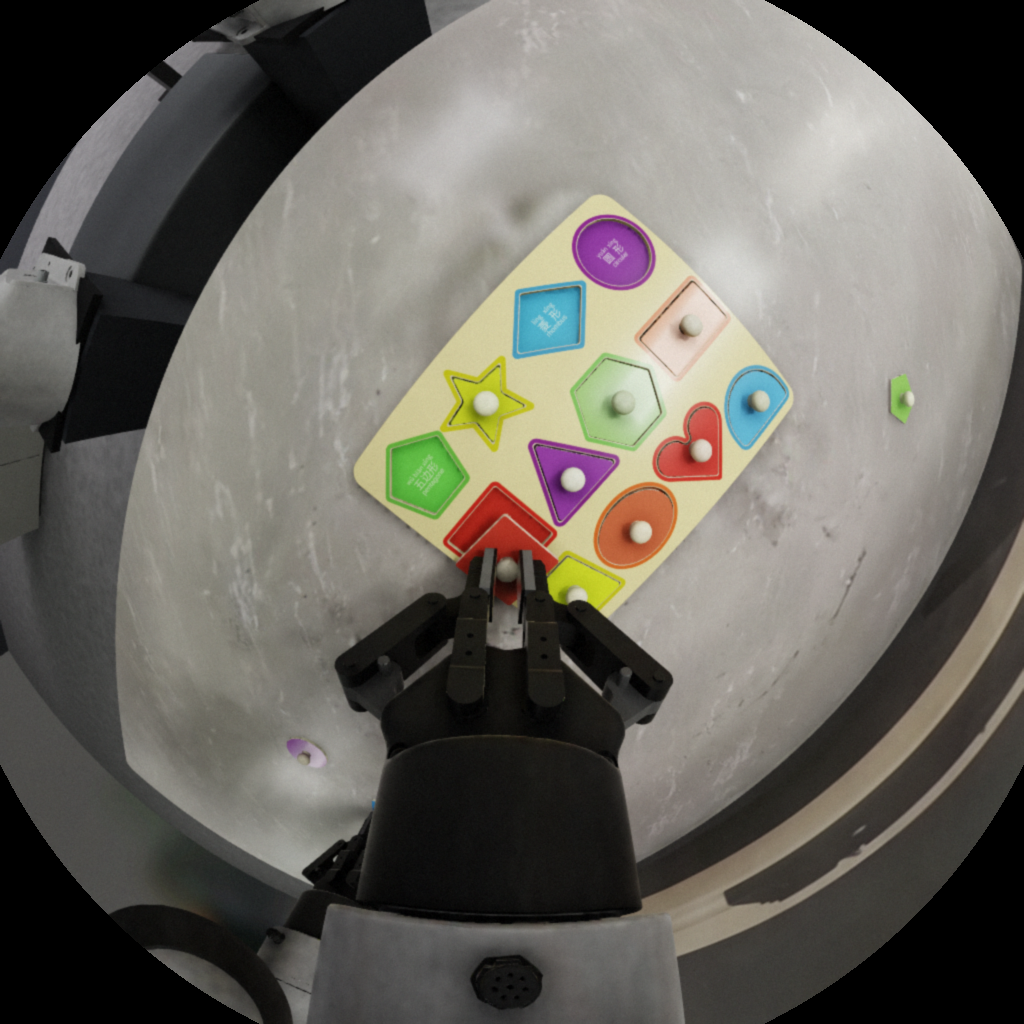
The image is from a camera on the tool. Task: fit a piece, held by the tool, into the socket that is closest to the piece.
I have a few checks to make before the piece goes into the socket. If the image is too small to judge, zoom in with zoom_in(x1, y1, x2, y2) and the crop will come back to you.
zoom_in(400, 440, 610, 650)
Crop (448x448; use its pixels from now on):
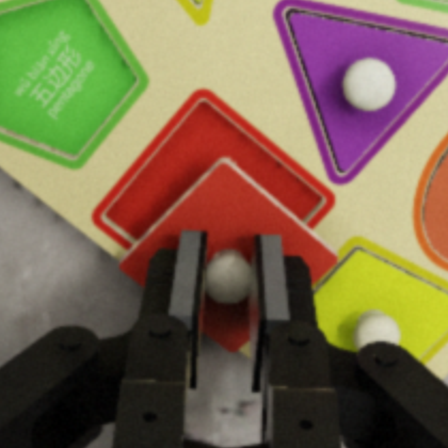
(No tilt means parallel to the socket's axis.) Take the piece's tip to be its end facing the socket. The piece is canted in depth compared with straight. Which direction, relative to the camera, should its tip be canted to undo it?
Away from the camera
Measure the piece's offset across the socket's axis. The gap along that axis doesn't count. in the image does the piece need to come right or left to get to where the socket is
left
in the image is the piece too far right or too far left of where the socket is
too far right
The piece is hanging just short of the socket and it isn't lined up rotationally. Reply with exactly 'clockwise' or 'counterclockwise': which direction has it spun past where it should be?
clockwise
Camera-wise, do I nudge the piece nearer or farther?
nearer
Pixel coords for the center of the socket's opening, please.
[212, 209]
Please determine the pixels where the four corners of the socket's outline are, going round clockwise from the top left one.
[202, 97], [326, 200], [222, 311], [100, 217]
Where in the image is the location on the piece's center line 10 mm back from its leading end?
[228, 277]
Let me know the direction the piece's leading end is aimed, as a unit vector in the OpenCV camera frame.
[0.00, -0.39, 0.92]
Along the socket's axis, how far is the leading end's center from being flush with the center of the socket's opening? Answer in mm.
6 mm
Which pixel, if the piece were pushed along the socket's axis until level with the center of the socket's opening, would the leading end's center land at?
[228, 249]
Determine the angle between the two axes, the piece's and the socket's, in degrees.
7.1
